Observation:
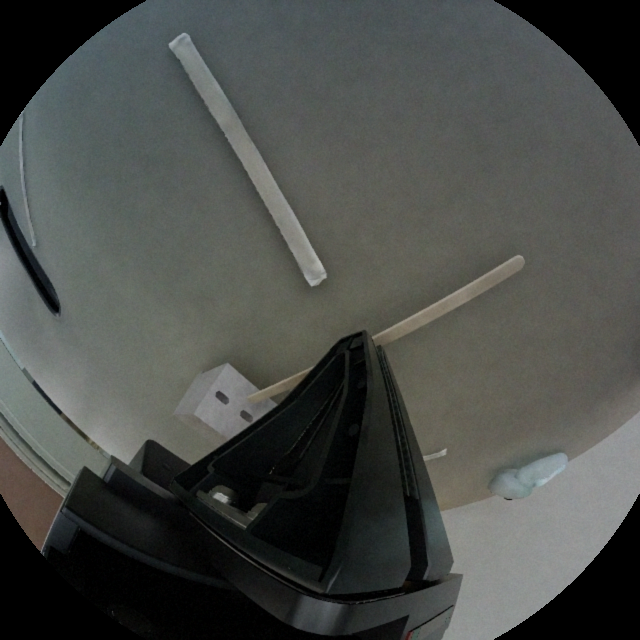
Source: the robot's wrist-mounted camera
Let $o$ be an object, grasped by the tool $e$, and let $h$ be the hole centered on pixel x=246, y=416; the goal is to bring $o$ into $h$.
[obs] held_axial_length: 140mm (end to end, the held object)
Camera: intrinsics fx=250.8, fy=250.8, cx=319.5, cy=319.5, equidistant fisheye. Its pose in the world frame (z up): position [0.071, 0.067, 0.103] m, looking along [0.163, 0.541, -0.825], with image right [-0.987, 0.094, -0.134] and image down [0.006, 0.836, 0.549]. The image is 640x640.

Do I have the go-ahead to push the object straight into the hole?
Not yet. Swing the object's tail end 10° toward the bottom of the picture and 9° nearer to the camera, pivoting on its leading end. Shift the object 8.4 mm toward the bottom of the picture. Then push it straight in.
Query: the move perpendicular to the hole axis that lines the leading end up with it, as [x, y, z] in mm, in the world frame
[-1.5, 5.3, 6.4]
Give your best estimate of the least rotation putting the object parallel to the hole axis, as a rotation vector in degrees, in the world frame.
[-7, 11, 0]
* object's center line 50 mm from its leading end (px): (319, 369)
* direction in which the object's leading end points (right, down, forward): [-0.77, 0.46, 0.45]
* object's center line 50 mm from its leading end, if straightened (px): (312, 391)
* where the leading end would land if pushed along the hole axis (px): (245, 401)
